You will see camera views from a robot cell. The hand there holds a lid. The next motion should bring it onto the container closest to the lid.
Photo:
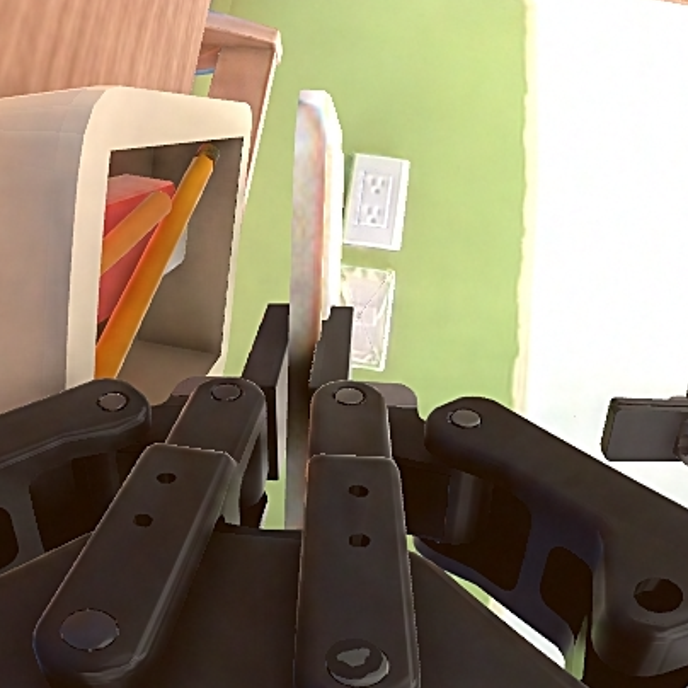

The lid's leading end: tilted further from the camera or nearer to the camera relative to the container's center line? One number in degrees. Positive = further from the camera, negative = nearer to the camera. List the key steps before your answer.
If it were straight, the lid would be seen about 86° from end-on
It's seen about 87° from end-on
Its tail end leans 87 - 86 = 1° further from the camera, so its leading end points nearer to the camera
Answer: -1
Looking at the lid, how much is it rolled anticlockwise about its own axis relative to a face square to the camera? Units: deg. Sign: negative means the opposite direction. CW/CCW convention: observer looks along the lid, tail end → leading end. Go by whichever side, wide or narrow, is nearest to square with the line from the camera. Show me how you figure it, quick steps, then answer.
Across its leading end, its midline runs from (307, 479) to (318, 114)
Square to the camera, that would run from (305, 490) to (319, 119)
So it's rolled about 11° anticlockwise
Answer: 11
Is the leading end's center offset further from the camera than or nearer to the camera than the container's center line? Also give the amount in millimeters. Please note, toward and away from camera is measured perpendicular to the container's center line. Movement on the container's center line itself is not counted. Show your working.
Leading end at (312, 305), container at (183, 289)
Gap along the axis ≈ 36.9 mm
Pushed straight on, it lands at (198, 288)
Its miss has a component of 14.3 px further from the camera
Scale that way ≈ 0.73 px/mm
Offset = 14.3 / 0.73 = 19.6 mm
Answer: Further, 19.6 mm
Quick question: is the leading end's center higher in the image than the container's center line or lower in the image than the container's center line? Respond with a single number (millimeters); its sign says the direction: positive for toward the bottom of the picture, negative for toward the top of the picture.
-1.0
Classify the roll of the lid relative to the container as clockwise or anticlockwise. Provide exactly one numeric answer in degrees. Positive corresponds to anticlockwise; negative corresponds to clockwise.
-4
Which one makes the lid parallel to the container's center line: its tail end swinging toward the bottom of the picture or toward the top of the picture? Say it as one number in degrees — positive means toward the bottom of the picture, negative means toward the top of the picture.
6
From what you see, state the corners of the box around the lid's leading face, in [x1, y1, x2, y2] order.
[282, 79, 327, 633]
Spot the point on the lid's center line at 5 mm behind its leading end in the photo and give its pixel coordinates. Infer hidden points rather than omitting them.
(328, 305)
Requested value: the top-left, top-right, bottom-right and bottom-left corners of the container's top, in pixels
(87, 79), (254, 103), (226, 372), (67, 619)
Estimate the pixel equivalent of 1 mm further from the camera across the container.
0.8
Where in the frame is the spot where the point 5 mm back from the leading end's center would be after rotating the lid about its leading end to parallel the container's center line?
(328, 307)
